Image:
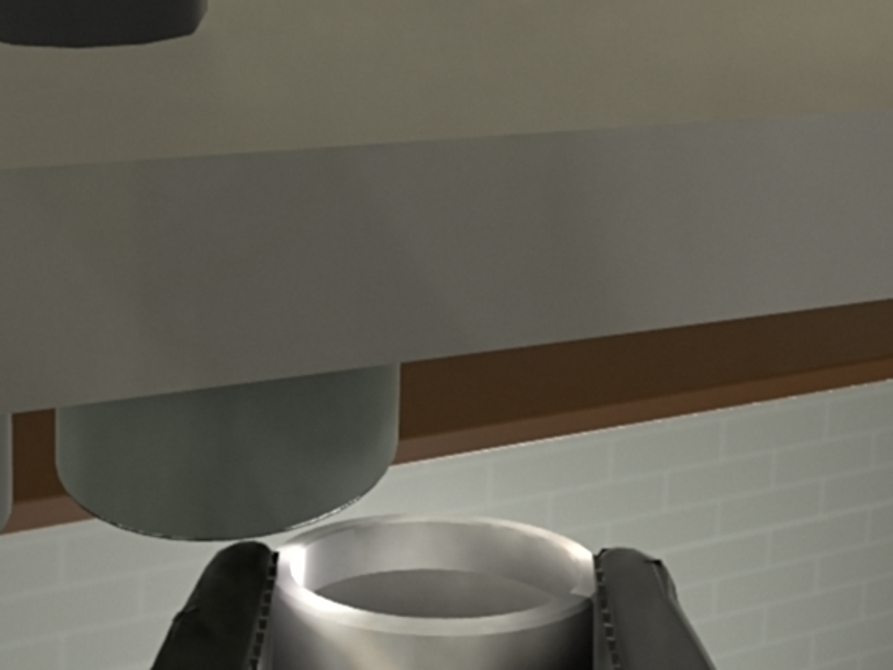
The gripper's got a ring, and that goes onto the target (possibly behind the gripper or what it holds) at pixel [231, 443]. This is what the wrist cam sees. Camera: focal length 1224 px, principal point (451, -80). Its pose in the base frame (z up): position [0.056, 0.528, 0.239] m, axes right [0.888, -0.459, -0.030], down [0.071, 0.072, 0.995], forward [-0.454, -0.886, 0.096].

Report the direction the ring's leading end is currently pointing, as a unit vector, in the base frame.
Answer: [-0.13, -0.24, -0.96]
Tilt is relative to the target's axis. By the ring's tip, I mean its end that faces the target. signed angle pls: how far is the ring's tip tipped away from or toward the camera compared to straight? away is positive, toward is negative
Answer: +16°
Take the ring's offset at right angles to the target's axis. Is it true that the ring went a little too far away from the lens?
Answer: No
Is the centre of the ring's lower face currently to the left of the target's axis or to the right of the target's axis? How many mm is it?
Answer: right, 16.0 mm
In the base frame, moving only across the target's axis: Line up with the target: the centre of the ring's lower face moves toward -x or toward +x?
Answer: -x
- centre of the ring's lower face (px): (435, 562)
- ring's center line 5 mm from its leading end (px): (433, 633)
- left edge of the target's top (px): (59, 445)
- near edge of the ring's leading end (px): (451, 630)
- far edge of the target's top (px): (245, 366)
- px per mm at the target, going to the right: 13.0
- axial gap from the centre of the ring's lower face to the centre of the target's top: 7.9 mm
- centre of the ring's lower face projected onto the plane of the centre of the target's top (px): (438, 465)
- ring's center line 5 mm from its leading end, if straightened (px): (433, 624)
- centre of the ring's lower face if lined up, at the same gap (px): (229, 539)
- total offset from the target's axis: 16.4 mm
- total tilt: 16°
